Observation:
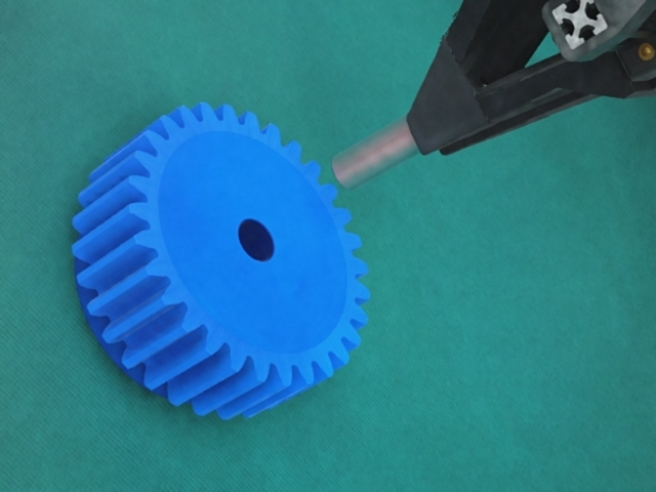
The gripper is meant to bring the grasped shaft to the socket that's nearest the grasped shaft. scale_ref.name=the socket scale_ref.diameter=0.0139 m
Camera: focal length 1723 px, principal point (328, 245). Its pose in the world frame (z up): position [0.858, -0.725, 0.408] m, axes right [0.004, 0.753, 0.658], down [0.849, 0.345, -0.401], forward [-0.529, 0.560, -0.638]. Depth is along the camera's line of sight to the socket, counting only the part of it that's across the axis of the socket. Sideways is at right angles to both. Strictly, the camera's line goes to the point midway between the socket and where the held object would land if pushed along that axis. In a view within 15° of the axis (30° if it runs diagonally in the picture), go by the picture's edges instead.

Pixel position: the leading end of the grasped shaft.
(344, 173)
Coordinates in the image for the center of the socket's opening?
(256, 240)
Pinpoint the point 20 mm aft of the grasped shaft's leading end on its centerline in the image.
(395, 143)
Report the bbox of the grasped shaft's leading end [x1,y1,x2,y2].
[330, 155, 357, 191]
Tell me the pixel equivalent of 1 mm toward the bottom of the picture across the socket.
3.2
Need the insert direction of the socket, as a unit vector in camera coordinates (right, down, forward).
[-0.66, 0.40, 0.64]
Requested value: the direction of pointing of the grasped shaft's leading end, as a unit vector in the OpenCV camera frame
[-0.75, 0.42, 0.51]
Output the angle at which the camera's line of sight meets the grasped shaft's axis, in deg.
60.7 degrees
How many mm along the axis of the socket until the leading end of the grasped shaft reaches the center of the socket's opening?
42 mm
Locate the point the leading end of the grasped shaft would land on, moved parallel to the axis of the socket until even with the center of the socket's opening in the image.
(256, 230)
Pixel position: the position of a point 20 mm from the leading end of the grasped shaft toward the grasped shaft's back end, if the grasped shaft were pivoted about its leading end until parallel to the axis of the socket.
(389, 144)
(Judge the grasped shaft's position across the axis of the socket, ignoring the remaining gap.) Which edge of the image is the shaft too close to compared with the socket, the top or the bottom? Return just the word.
top
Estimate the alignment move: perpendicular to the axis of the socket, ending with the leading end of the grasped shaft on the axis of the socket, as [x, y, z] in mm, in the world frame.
[3.5, 0.3, 0.0]
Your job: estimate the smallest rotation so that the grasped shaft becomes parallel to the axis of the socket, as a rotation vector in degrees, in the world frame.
[8, 4, 0]
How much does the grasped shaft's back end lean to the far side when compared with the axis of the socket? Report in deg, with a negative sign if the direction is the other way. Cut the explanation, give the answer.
+8.6
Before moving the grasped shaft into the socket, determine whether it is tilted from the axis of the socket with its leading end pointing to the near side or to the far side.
near side
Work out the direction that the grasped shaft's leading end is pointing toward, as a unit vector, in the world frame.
[0.08, -0.13, -0.99]
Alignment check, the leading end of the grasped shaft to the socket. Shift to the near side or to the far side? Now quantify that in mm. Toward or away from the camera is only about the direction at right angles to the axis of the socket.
near side, 2 mm
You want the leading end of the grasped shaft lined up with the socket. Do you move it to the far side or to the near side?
near side
